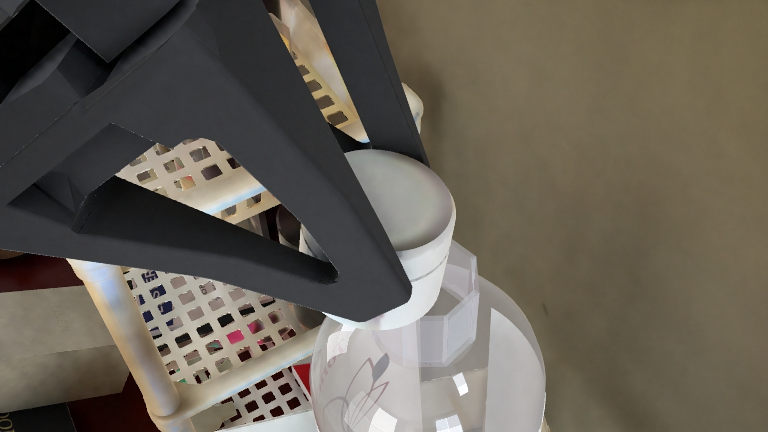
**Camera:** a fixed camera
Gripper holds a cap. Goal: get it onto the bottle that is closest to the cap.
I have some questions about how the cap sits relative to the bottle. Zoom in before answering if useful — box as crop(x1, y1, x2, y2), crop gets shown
crop(210, 72, 570, 432)
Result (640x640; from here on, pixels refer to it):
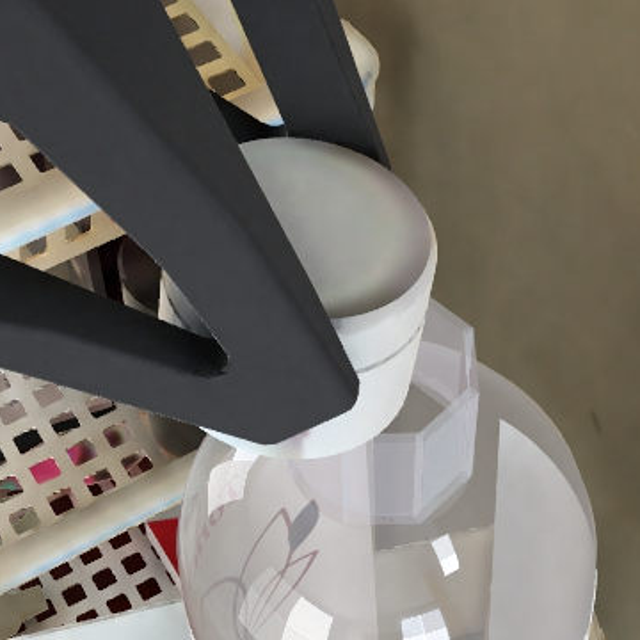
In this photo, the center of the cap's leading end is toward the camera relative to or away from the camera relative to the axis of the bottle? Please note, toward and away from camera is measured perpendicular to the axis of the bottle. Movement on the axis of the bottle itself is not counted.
toward
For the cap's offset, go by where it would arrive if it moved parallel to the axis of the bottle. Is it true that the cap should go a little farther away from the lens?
Yes
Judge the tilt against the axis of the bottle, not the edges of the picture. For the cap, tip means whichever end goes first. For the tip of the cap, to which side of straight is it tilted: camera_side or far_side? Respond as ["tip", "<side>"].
["tip", "camera_side"]
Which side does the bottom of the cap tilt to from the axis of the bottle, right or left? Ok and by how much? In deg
left, 9°
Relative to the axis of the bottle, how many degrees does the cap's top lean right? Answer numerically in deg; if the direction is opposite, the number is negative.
9
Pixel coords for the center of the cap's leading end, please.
[284, 356]
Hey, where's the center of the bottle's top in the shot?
[379, 361]
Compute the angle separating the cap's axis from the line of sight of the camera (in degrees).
42°
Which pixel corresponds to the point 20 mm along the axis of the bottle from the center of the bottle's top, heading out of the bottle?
[381, 264]
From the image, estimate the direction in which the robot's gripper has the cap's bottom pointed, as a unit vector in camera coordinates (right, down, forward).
[-0.14, 0.70, 0.70]
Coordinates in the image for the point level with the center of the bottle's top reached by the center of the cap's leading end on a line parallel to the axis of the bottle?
[286, 387]
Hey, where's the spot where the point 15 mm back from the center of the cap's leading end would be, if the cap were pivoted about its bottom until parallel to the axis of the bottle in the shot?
[280, 282]
